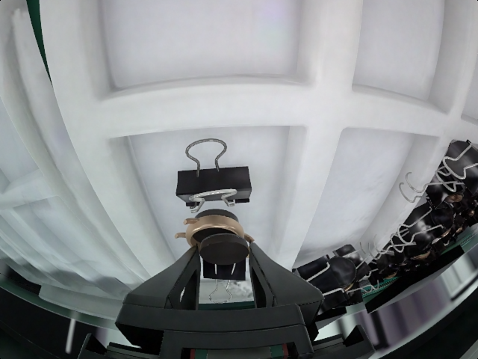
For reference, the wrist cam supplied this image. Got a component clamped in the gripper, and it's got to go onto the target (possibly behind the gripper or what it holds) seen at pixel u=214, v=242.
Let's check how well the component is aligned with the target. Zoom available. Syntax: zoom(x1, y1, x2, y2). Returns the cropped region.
zoom(160, 170, 280, 290)
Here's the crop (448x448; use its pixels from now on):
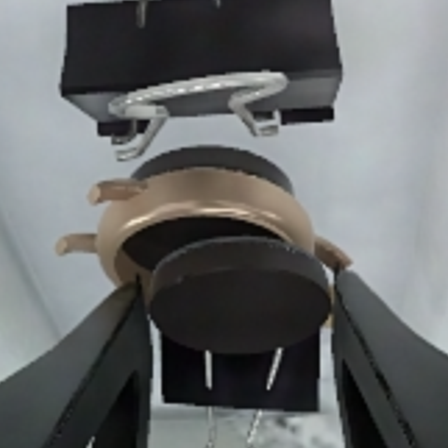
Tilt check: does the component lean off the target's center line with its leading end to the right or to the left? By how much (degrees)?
Right, 0.2°
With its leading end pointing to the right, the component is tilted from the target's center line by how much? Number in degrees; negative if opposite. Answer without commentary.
+0.2
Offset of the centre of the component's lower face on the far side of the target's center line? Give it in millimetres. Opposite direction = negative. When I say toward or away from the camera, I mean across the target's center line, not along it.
+5
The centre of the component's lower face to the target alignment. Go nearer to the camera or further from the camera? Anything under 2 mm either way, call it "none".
Nearer
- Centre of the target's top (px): [205, 269]
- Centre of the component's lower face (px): [239, 284]
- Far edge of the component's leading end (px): [239, 325]
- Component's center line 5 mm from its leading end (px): [240, 306]
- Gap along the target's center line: 1 mm
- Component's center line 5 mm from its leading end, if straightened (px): [240, 306]
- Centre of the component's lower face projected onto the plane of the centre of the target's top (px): [239, 282]
